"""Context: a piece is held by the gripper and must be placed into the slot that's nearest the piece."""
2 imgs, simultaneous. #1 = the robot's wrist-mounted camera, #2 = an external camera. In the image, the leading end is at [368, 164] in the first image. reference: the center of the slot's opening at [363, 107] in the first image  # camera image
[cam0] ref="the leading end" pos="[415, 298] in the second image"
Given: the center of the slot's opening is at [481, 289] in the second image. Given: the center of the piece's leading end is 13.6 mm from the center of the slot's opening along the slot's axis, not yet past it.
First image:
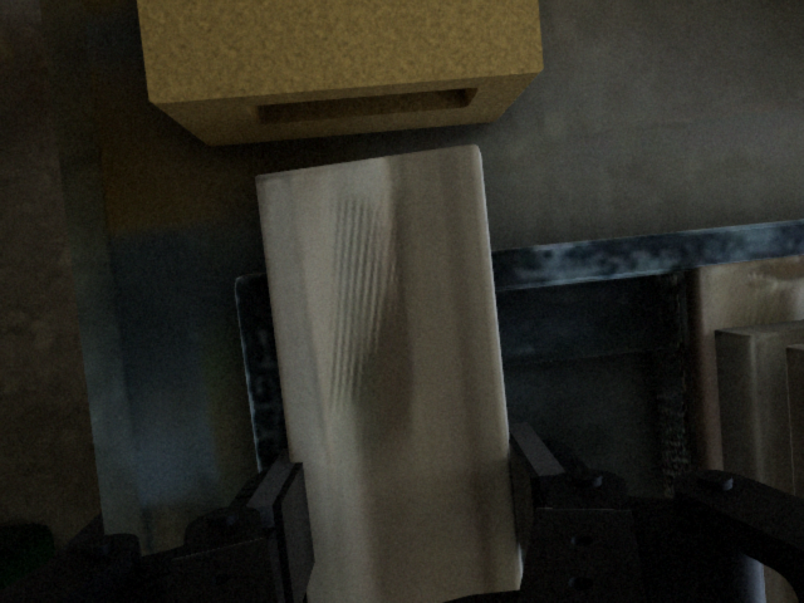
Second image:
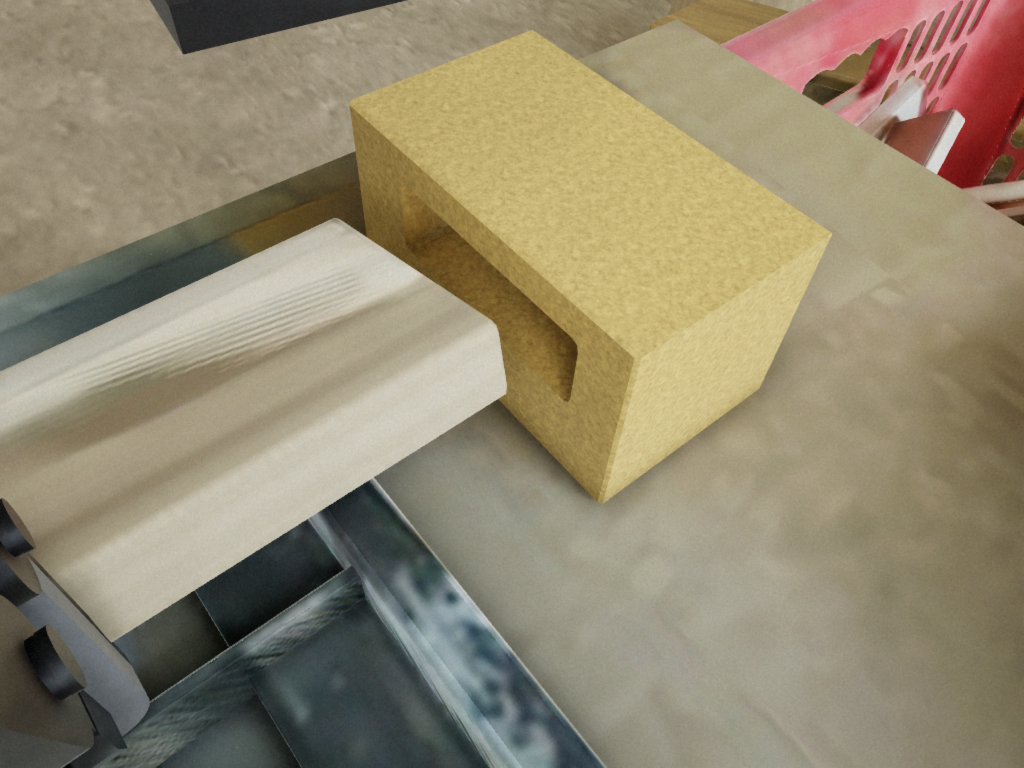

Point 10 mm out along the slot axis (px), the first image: [368, 152]
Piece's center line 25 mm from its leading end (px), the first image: [381, 281]
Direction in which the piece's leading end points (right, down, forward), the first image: [-0.11, -0.99, -0.06]
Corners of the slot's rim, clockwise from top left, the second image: [400, 180], [579, 344], [569, 406], [405, 246]
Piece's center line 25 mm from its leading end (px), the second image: [279, 370]
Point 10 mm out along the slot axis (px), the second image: [435, 314]
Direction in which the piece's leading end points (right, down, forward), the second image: [0.77, -0.48, 0.42]
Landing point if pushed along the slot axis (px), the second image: [481, 263]
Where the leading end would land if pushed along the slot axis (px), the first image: [362, 99]
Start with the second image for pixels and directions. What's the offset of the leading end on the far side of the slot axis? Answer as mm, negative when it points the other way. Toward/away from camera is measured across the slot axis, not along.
-4.6
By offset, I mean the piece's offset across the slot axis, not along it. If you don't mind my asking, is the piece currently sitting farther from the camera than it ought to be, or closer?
closer
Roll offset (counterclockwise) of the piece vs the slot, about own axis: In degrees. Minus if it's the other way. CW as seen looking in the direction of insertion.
14
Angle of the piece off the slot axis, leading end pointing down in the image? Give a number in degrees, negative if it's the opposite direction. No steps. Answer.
0
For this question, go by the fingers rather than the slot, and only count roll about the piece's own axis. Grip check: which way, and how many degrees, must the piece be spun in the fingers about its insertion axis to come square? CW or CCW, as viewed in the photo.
CW 11°
